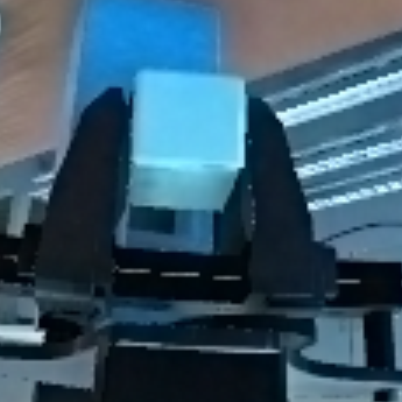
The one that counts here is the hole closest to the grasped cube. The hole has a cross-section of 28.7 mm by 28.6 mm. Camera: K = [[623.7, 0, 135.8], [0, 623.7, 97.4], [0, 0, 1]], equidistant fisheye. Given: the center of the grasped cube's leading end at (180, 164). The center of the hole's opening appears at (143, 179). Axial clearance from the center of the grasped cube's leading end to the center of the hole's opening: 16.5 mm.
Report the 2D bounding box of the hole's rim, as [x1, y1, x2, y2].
[86, 122, 195, 237]

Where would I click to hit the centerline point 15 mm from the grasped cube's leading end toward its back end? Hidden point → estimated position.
(186, 137)

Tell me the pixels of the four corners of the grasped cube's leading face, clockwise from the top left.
(134, 118), (228, 125), (228, 213), (127, 206)

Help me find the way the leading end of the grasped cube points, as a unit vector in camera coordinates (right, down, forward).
[-0.03, 0.52, 0.86]

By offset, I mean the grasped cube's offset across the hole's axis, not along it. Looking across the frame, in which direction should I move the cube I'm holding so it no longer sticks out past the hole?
To the left.

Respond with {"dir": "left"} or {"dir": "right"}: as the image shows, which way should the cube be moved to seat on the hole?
{"dir": "left"}

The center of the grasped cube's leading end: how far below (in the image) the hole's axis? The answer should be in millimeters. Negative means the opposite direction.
0.6

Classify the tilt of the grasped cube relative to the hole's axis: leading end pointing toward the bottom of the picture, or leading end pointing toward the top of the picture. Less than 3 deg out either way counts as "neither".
down

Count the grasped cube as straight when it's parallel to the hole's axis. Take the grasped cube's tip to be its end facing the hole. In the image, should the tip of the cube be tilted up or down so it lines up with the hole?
up

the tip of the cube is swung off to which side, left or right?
right
